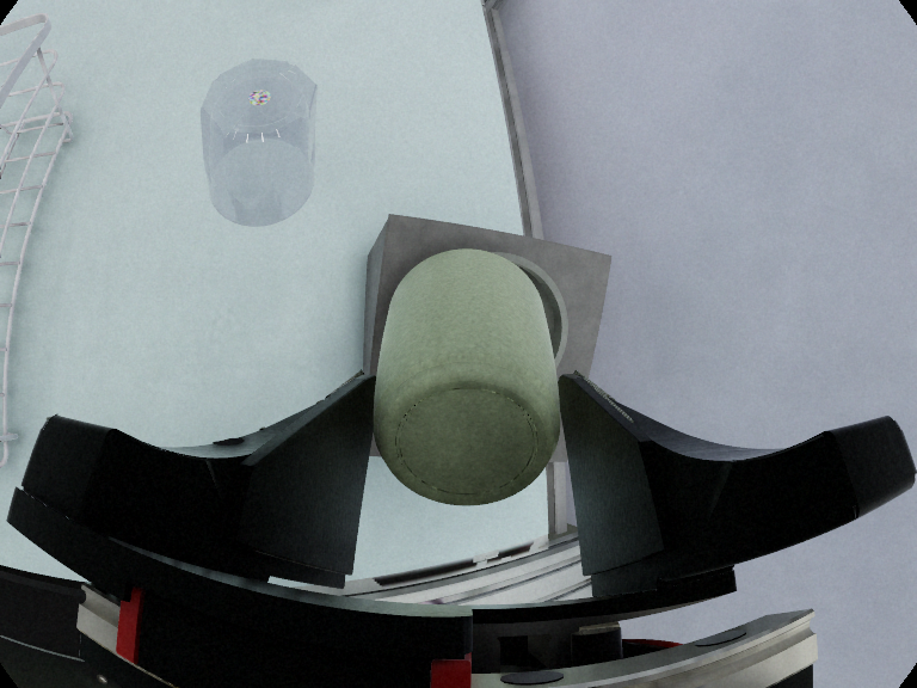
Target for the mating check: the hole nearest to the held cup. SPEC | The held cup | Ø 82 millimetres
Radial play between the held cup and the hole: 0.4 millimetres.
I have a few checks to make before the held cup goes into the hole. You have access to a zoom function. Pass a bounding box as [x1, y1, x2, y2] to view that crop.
[270, 180, 640, 550]
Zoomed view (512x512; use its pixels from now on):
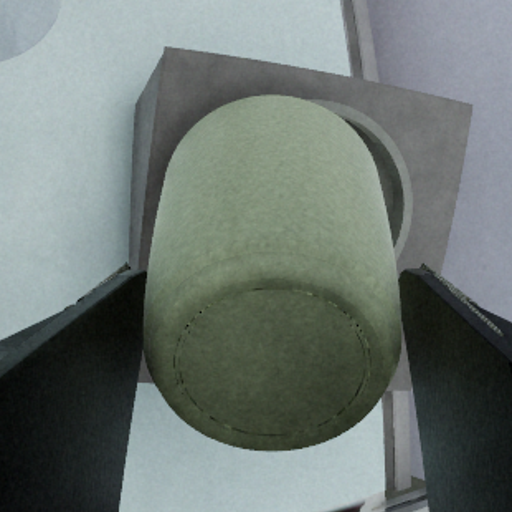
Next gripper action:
Swing the held cup's back end 11.5 deg right and 11.3 deg toward the top of the picture, pivoting on its leading end. Shift the held cup 19.1 mm right and 6.8 mm toward the bottom of the picture. Then guide it straight in.
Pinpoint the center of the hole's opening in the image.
(311, 213)
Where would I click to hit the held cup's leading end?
(271, 203)
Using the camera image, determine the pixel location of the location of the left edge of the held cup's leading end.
(163, 199)
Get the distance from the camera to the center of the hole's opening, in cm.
21.6 cm
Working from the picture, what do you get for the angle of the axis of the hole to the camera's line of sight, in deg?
20.0 deg
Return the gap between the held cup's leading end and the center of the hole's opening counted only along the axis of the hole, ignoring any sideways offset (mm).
11.9 mm
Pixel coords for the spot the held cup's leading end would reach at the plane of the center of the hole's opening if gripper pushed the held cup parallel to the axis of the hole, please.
(265, 198)
